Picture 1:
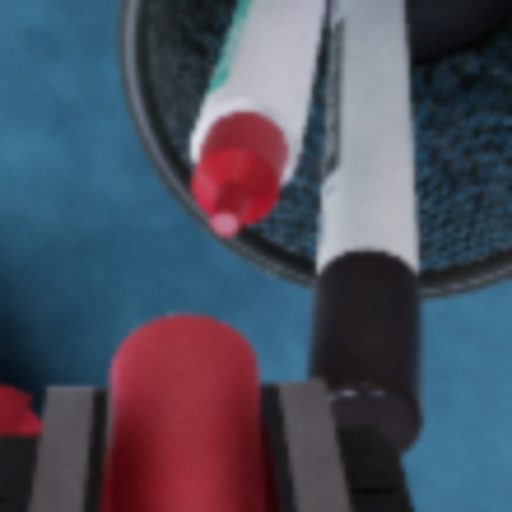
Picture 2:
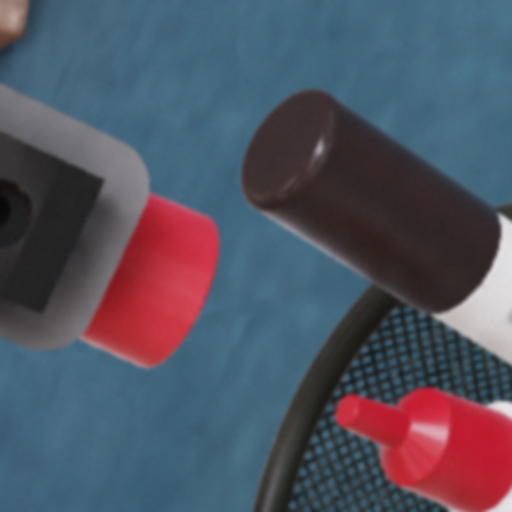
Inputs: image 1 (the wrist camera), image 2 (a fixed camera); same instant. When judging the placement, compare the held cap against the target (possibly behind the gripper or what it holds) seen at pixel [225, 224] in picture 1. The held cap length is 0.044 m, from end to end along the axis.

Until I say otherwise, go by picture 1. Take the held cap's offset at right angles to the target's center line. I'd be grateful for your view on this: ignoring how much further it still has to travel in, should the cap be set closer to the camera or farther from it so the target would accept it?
closer
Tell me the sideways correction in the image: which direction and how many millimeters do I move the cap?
Right, 1.2 mm
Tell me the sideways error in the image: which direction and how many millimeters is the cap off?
Left, 1.2 mm
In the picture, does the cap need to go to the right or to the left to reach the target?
It needs to go to the right.
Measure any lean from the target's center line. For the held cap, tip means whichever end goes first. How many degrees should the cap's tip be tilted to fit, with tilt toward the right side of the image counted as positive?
8°
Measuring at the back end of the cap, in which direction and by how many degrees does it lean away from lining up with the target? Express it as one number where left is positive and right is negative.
-8°
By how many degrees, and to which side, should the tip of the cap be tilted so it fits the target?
8° to the right
